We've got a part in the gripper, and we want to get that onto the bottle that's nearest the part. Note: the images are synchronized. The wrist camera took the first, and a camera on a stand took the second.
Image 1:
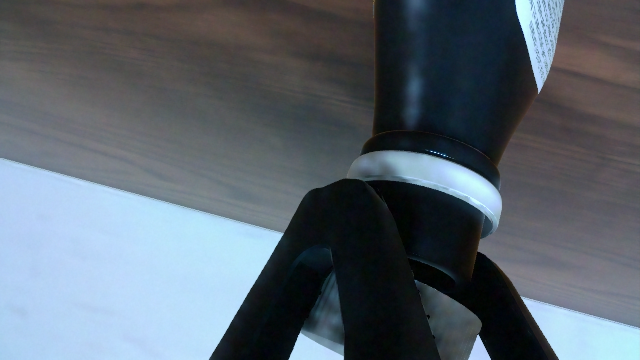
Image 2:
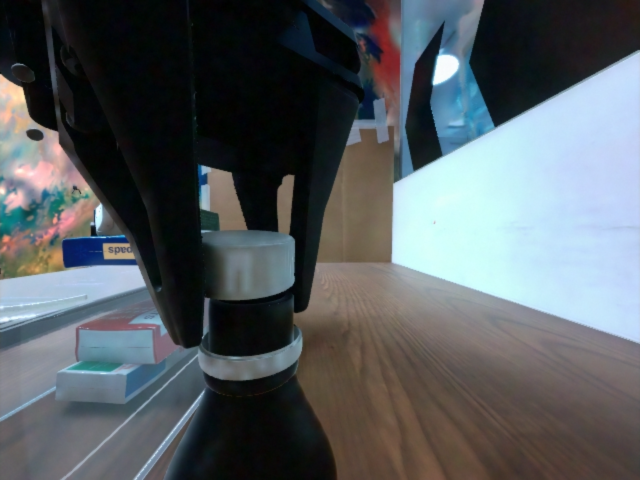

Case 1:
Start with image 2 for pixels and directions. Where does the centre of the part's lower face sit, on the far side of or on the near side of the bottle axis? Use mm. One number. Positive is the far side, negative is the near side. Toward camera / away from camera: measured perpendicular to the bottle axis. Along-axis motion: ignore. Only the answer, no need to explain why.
1

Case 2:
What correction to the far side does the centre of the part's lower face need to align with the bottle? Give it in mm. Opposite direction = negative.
-1

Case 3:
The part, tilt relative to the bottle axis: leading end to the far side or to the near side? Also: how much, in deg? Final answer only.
8 deg to the far side

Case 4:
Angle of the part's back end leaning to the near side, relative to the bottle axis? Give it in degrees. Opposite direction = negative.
8

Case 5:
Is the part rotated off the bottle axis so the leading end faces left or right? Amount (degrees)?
0 deg

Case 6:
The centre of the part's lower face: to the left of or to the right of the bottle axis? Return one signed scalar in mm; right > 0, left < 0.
-2

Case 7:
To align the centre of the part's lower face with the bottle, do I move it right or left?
right

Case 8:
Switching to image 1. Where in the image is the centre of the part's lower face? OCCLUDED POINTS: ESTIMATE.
[399, 291]

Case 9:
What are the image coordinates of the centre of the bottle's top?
[402, 271]

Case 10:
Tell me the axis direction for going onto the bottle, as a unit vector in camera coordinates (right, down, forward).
[0.29, -0.89, 0.34]

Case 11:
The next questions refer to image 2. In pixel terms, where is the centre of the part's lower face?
[244, 280]

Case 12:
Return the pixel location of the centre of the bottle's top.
[252, 295]

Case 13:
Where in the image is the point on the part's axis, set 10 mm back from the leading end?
[244, 248]

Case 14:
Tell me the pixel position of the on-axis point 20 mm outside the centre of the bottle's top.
[252, 229]

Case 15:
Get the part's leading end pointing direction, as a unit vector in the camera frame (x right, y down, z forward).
[-0.05, 0.99, 0.16]

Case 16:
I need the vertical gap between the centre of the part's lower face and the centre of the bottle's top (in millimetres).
4

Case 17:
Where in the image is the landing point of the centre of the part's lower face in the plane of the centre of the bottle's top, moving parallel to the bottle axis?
[244, 294]

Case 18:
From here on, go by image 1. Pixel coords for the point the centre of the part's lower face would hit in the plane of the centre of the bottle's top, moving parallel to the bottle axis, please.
[405, 268]
